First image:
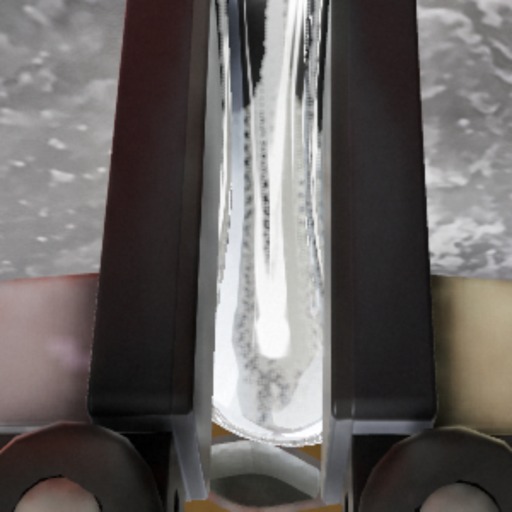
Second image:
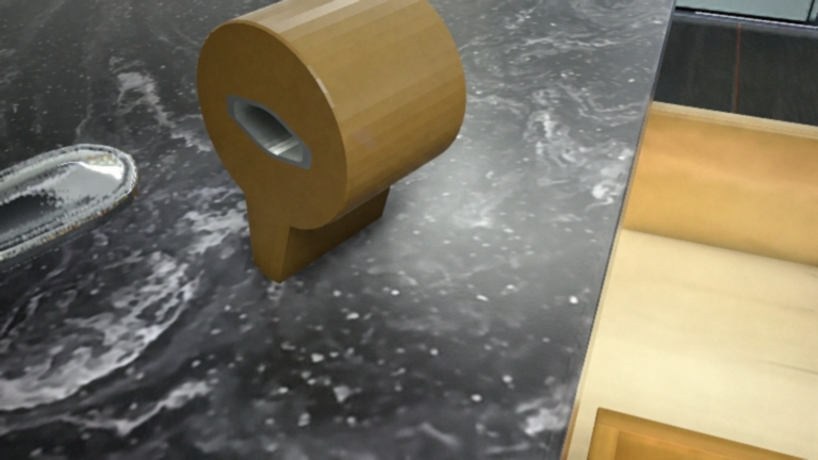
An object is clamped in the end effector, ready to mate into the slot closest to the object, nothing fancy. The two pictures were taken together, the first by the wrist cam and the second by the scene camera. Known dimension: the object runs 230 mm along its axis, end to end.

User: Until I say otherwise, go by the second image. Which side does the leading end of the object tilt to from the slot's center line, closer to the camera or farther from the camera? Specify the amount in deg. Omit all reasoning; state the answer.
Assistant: 2° closer
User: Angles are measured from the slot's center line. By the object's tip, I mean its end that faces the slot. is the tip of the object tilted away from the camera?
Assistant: no
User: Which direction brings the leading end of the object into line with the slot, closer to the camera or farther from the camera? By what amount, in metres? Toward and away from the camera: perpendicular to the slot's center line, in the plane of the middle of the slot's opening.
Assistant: 0.0010 m closer
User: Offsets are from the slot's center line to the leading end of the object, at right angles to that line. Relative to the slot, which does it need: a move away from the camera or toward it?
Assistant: toward
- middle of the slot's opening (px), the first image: (253, 473)
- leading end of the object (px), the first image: (272, 431)
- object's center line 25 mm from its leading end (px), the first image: (270, 352)
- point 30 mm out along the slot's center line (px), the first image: (242, 396)
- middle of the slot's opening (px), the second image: (267, 131)
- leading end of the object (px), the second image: (131, 161)
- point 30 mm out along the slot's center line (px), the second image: (146, 191)
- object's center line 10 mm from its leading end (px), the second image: (83, 182)
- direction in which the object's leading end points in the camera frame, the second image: [0.67, -0.44, 0.60]
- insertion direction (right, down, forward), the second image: [0.64, -0.45, 0.62]
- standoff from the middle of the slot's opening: 0.0292 m
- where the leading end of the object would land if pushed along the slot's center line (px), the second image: (251, 105)
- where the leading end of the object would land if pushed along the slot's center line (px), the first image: (280, 504)
